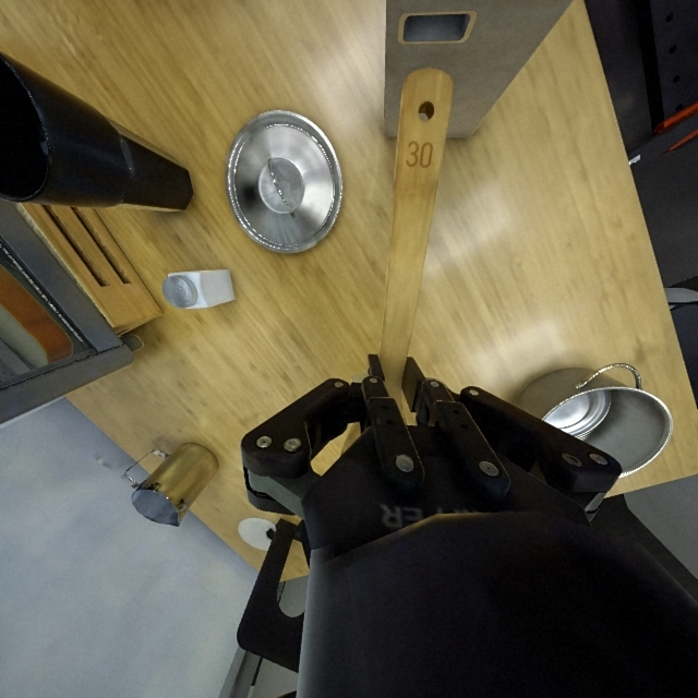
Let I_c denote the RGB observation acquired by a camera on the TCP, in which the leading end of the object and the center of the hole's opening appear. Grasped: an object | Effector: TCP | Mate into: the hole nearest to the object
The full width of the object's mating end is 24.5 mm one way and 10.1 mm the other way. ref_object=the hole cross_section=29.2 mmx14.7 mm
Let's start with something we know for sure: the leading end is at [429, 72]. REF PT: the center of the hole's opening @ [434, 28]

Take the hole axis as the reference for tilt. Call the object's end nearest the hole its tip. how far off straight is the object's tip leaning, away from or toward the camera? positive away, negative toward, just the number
+2.5°
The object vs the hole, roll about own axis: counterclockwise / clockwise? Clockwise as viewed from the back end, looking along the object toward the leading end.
clockwise
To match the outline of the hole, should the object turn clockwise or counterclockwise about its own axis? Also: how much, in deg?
counterclockwise, 6.9 deg
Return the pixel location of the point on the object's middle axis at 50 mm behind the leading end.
[413, 191]
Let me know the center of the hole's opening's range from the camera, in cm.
19.4 cm
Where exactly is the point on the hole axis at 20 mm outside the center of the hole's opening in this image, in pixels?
[427, 85]
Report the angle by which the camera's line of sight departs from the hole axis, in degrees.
59.0 deg
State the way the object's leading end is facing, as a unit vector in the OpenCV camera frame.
[0.07, -0.94, -0.33]
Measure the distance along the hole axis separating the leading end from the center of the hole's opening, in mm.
16.2 mm
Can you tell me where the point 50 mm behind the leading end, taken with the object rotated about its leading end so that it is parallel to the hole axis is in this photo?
[413, 192]
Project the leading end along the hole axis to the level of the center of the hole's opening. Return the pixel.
[435, 25]
